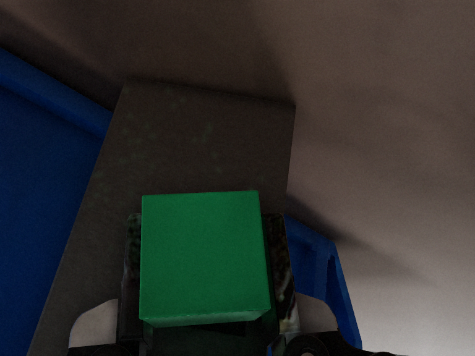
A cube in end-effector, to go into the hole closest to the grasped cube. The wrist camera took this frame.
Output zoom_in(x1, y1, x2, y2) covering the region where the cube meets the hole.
zoom_in(100, 106, 350, 356)
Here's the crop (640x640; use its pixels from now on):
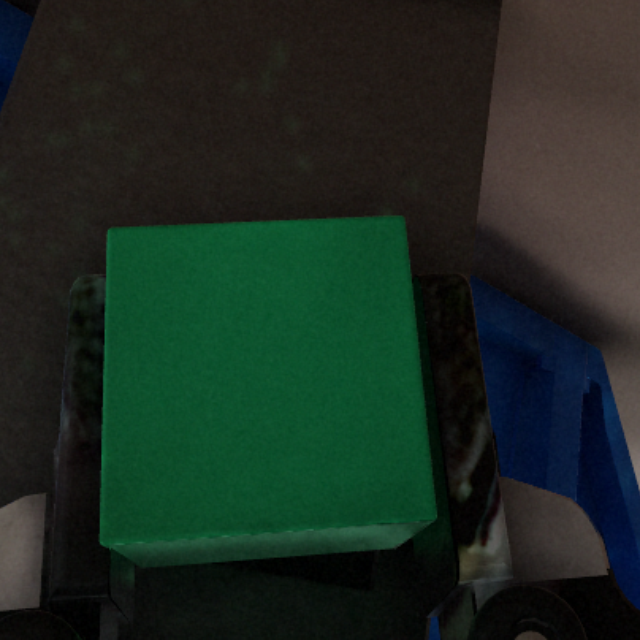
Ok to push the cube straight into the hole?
Not yet. Twist the cube 14 degrees clockwise, as seen from its tail end. Then slide it straight in.
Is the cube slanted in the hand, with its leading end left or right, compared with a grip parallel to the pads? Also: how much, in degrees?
0 degrees
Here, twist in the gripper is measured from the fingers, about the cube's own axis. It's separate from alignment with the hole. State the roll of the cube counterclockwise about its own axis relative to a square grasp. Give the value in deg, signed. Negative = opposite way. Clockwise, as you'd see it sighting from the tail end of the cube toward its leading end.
+1
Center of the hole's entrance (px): x=263, y=427
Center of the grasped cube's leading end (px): x=264, y=427
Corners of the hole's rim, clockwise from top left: x=164, y=281, x=411, y=324, x=373, y=592, x=97, y=543
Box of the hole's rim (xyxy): [97, 281, 411, 592]
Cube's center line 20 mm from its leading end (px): x=264, y=396
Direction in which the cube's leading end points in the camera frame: [-0.08, 0.42, 0.91]
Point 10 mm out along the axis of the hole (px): x=261, y=412
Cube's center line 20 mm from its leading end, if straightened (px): x=262, y=395
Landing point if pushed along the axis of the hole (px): x=265, y=428
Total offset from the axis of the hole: 0 mm
